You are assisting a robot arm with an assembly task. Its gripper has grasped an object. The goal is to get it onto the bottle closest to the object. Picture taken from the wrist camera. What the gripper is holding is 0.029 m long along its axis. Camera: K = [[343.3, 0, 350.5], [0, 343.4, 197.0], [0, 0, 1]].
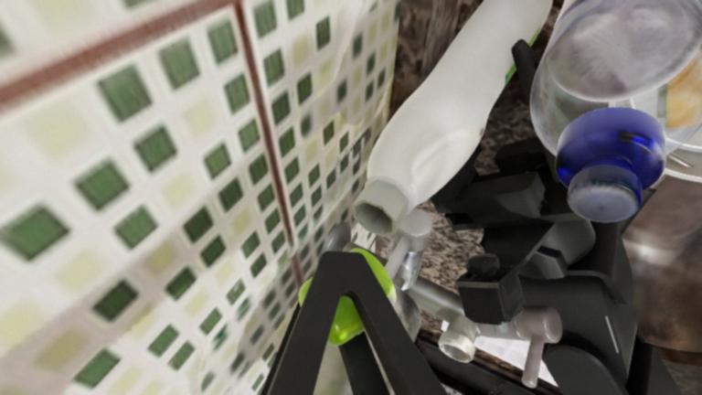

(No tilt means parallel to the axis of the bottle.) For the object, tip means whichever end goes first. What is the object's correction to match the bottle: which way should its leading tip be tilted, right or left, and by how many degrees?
Left, 21.6 degrees
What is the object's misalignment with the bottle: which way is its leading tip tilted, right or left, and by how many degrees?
Right, 21.6 degrees
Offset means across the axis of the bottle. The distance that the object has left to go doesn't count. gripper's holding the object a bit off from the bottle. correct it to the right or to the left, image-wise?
to the left
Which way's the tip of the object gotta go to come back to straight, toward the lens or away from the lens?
Toward
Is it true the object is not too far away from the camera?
No
